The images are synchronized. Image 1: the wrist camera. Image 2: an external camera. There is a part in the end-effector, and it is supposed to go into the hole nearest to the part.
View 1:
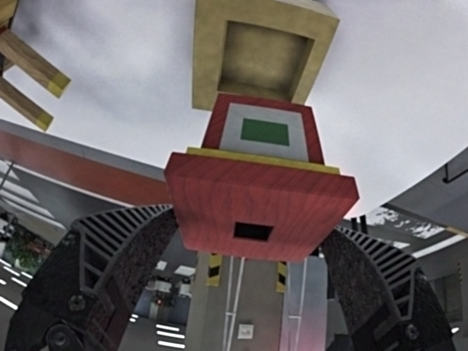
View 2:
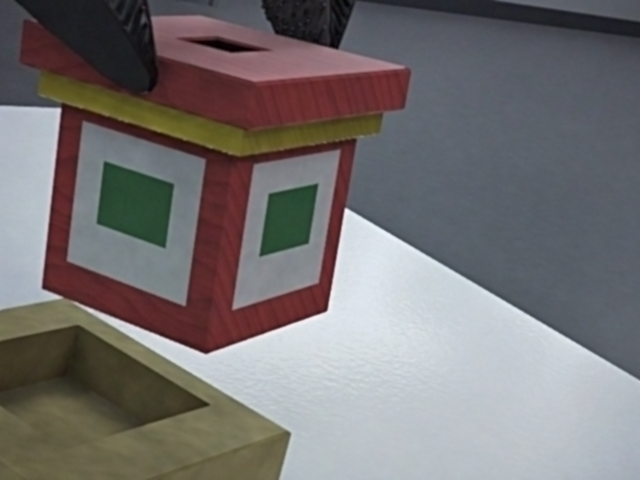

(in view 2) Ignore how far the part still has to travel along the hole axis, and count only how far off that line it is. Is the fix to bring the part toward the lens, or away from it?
Away from the lens, 14.7 mm.
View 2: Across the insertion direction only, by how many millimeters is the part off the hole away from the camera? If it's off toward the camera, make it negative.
-14.7 mm
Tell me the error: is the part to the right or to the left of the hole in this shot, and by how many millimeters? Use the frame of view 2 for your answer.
To the right, 25.5 millimeters
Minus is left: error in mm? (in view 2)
25.5 mm
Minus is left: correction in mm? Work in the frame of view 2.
-25.5 mm
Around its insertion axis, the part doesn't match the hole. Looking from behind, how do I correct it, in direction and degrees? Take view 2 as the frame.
Clockwise by 4.5°
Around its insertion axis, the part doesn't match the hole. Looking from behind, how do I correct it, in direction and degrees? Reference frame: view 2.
Clockwise by 4.5°
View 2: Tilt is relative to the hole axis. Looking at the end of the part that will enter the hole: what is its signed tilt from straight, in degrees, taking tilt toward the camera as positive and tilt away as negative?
2.7°
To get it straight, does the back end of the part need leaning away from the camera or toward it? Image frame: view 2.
Toward the camera
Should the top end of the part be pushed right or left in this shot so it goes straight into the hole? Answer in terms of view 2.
Right.
